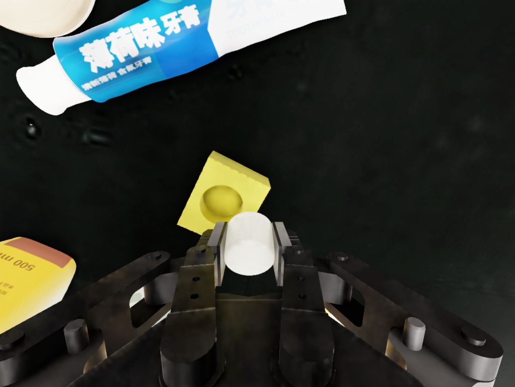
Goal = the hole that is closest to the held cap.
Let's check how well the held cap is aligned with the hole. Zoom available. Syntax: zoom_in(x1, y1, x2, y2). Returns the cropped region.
zoom_in(160, 140, 340, 320)
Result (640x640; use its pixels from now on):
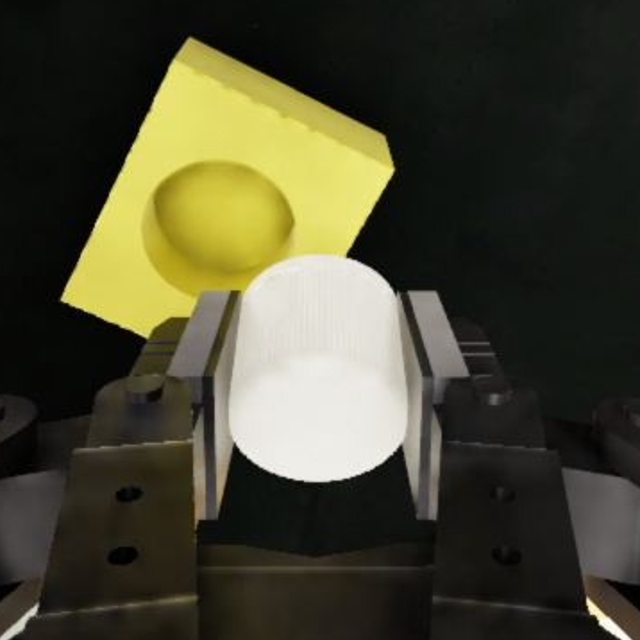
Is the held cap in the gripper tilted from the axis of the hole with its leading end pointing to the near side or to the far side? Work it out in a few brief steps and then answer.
Leading end at (319, 317)
20 mm back along its center line: (319, 400)
If it were straight, that would be at (320, 377)
The difference has a component of 24.5 px to the far side
At about 5.37 px/mm, that's 24.5 / 5.37 = 4.6 mm
Its tail end leans asin(4.6 / 20) = 13° that way, so its leading end points to the near side
Answer: near side
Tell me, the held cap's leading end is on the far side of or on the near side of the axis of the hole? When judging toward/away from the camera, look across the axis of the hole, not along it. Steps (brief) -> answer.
Leading end at (319, 317), hole at (219, 233)
Gap along the axis ≈ 22.4 mm
Pushed straight in, it lands at (318, 265)
Its miss has a component of 22.1 px to the far side
Scale that way ≈ 4.5 px/mm
Offset = 22.1 / 4.5 = 4.9 mm
Answer: far side
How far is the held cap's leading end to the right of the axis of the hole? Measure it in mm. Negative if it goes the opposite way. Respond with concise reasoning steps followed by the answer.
Leading end at (319, 317), hole at (219, 233)
Gap along the axis ≈ 22.4 mm
Pushed straight in, it lands at (318, 265)
Its miss has a component of 101.9 px right
Scale that way ≈ 4.92 px/mm
Offset = 101.9 / 4.92 = 20.7 mm
Answer: 20.7
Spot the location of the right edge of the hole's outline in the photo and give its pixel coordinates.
(295, 240)
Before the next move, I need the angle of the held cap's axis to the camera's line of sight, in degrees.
42 deg
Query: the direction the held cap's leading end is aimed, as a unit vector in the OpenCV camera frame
[-0.02, -0.55, 0.84]
